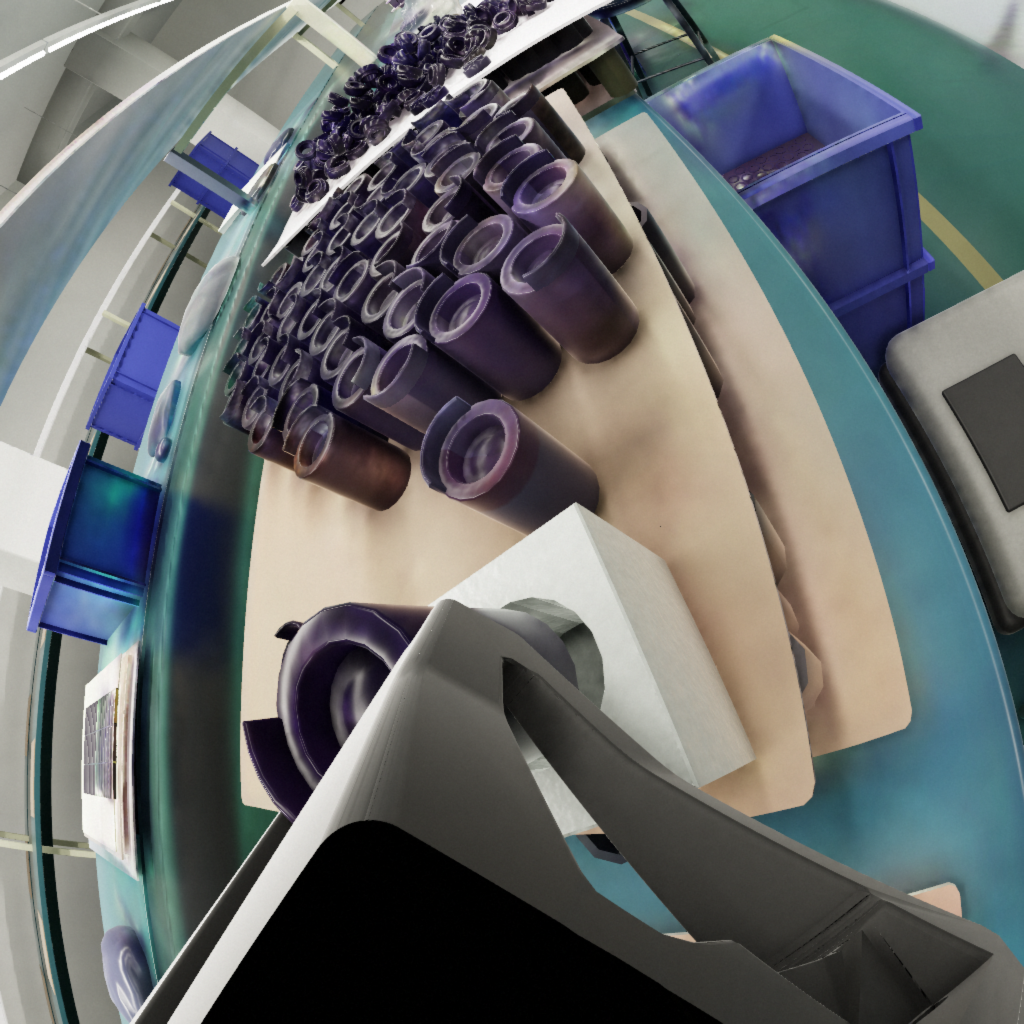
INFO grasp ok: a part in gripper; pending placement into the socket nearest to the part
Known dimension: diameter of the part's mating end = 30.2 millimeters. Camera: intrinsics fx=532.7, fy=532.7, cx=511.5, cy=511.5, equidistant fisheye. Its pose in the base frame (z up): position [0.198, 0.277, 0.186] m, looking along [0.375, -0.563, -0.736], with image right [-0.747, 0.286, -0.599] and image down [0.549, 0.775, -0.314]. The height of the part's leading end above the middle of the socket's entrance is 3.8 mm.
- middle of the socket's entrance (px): x=524, y=684
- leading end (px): x=505, y=686
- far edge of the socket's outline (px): x=458, y=677
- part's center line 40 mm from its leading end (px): x=362, y=717
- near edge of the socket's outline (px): x=604, y=690
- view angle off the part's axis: 29°
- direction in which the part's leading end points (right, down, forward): [0.46, 0.17, 0.87]
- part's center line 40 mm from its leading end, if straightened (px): x=332, y=663
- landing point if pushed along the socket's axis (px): x=517, y=687
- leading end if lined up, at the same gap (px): x=513, y=682

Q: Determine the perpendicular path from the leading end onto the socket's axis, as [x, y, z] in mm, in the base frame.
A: [-2.0, 0.0, 0.0]

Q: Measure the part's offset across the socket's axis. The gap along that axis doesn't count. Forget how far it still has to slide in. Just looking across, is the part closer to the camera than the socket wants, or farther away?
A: farther away

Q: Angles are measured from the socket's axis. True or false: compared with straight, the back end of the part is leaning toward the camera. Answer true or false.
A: true

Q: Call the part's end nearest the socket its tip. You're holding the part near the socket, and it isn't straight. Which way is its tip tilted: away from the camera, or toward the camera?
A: away

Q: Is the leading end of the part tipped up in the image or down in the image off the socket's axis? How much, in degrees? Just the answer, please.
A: up, 9°

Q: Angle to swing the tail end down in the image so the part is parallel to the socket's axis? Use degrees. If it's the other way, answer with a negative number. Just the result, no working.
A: -9

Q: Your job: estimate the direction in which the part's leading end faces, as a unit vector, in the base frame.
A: [0.08, -0.23, -0.97]

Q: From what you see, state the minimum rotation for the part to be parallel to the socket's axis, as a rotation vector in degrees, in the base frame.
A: [13, 5, 0]
